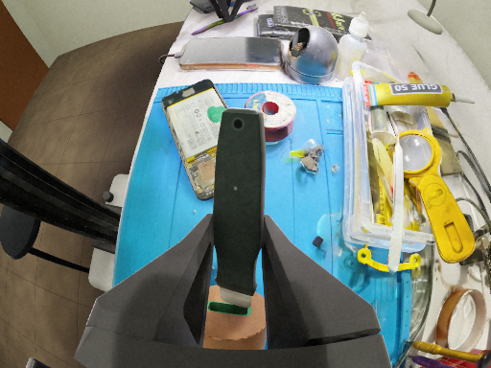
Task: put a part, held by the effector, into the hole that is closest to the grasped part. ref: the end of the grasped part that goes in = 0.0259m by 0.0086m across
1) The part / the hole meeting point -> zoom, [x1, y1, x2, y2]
[150, 148, 370, 368]
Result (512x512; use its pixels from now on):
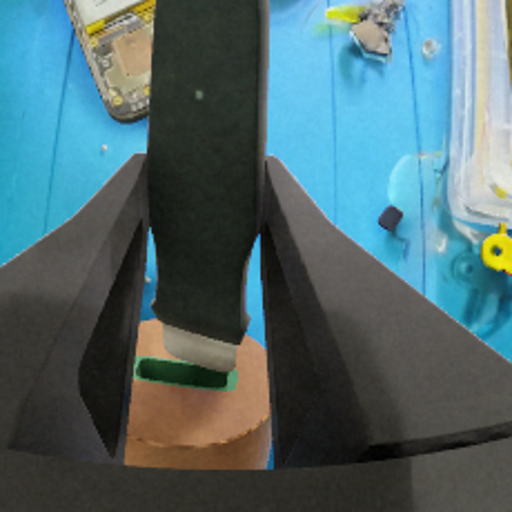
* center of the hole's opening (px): (181, 373)
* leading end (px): (198, 365)
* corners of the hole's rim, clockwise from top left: (140, 356), (229, 368), (226, 389), (133, 377)
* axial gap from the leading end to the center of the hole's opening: 5.1 mm
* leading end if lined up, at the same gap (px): (182, 361)
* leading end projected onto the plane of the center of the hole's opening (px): (197, 377)
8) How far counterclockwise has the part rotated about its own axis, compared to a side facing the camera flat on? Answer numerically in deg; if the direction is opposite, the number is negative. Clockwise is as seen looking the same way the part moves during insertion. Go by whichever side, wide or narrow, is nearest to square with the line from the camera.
-20
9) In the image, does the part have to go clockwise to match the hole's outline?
No.
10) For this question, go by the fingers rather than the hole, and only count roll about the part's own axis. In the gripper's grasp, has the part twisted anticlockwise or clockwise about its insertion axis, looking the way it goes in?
Clockwise
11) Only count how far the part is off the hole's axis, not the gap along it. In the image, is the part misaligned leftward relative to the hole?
No
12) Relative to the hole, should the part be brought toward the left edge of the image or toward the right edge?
It should be brought toward the left edge.
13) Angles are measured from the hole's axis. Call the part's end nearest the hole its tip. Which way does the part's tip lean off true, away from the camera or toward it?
Away
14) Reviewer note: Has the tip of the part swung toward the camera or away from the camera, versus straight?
The tip has swung 11° away from the camera.
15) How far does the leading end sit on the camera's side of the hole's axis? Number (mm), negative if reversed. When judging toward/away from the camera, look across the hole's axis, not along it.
+1.4
